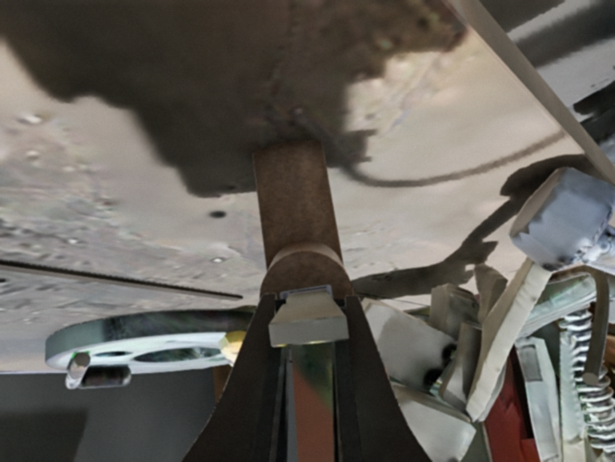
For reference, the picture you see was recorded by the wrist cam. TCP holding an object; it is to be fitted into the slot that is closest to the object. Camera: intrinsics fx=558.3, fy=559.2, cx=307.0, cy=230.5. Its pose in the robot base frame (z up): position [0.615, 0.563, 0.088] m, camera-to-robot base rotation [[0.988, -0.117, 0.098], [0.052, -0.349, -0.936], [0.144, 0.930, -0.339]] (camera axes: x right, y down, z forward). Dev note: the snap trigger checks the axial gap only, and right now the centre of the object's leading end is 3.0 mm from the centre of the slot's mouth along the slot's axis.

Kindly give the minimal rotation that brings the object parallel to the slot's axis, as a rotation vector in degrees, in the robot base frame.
[6, 0, 1]

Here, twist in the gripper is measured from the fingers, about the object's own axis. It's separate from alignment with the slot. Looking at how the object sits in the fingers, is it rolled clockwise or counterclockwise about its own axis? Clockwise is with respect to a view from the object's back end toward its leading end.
Counterclockwise

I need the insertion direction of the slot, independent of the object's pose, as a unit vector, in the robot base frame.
[0.11, -0.91, -0.41]

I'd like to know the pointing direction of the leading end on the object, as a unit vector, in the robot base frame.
[0.10, -0.95, -0.31]

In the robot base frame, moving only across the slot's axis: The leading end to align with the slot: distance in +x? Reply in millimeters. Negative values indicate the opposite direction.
-0.5

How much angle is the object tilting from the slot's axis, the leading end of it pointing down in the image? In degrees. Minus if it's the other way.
5.8

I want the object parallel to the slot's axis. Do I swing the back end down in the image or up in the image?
Down

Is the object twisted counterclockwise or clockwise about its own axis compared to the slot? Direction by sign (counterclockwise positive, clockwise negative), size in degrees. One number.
-1.5
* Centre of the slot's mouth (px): [306, 298]
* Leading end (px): [308, 299]
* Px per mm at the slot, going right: 4.0
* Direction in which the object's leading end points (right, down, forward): [0.00, 0.03, 1.00]
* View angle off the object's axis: 5.4 degrees
